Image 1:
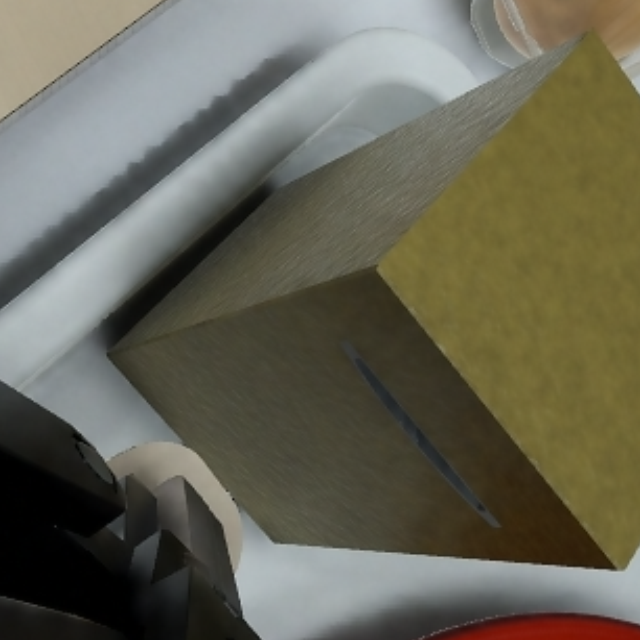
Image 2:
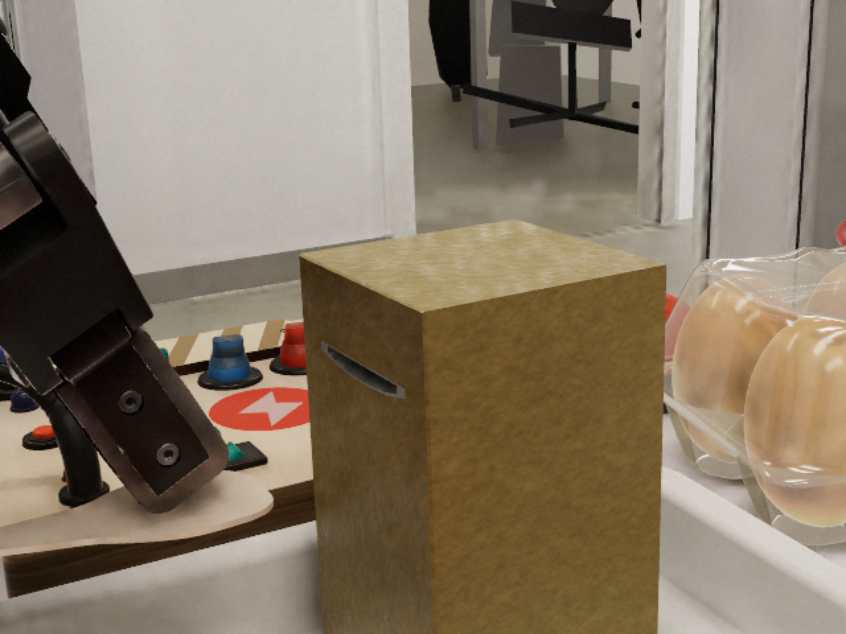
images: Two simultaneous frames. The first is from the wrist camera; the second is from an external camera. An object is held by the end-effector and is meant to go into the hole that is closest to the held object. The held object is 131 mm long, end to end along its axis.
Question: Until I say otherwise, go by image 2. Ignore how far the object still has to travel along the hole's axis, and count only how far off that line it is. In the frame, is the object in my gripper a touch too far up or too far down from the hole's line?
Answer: down
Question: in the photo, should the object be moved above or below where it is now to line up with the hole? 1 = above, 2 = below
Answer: 1
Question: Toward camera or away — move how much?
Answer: 20.8 mm toward the camera.
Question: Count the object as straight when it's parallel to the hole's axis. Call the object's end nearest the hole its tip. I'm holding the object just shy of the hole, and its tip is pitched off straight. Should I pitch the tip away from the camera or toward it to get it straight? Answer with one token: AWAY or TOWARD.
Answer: AWAY
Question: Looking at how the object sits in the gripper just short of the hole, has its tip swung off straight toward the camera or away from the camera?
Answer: Its tip has swung 3° toward the camera.
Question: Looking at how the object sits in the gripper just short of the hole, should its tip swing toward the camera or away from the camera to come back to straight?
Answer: Its tip should swing 3° away from the camera.
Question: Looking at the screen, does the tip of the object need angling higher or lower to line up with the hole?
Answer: Higher
